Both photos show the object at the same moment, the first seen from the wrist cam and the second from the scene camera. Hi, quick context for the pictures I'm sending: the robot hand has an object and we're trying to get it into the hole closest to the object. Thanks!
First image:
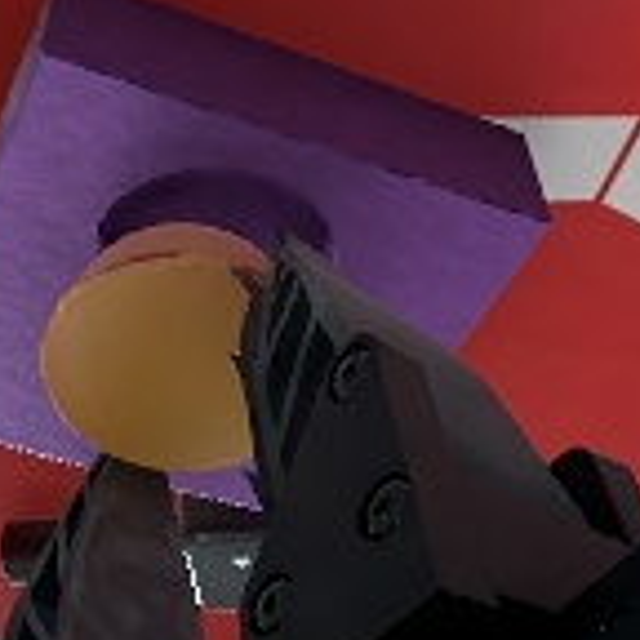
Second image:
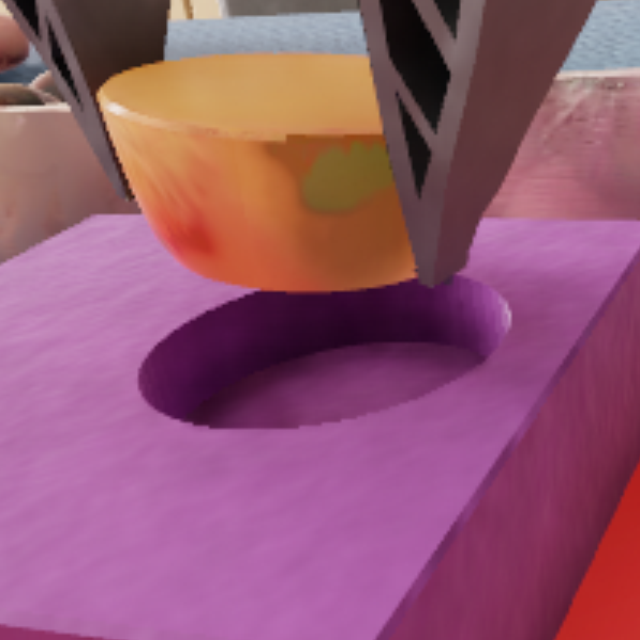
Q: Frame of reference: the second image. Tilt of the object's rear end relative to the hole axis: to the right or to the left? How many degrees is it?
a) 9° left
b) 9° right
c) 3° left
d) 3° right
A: b
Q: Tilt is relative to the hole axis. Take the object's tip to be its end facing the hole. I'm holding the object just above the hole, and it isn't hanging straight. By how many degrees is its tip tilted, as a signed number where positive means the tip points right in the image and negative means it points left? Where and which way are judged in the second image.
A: -9°
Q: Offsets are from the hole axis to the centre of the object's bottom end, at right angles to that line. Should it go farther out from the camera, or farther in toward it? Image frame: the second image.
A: Farther in toward the camera, 4.3 mm.
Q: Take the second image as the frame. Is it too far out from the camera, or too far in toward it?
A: Too far out from the camera, 4.3 mm.
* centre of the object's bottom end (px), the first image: (185,304)
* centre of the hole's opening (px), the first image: (213,263)
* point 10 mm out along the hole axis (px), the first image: (213,308)
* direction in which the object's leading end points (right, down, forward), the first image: [-0.04, -0.41, 0.91]
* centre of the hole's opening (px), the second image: (328,338)
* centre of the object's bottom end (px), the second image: (316,242)
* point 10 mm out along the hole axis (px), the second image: (310,251)
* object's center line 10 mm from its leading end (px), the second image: (313,151)
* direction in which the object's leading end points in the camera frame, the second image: [-0.07, 0.92, 0.38]
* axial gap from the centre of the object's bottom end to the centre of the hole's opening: 9.3 mm
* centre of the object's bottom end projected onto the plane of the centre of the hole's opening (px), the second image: (332,321)
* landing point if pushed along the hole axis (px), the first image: (186,263)
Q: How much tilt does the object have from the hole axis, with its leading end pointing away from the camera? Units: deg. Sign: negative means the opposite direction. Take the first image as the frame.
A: 9
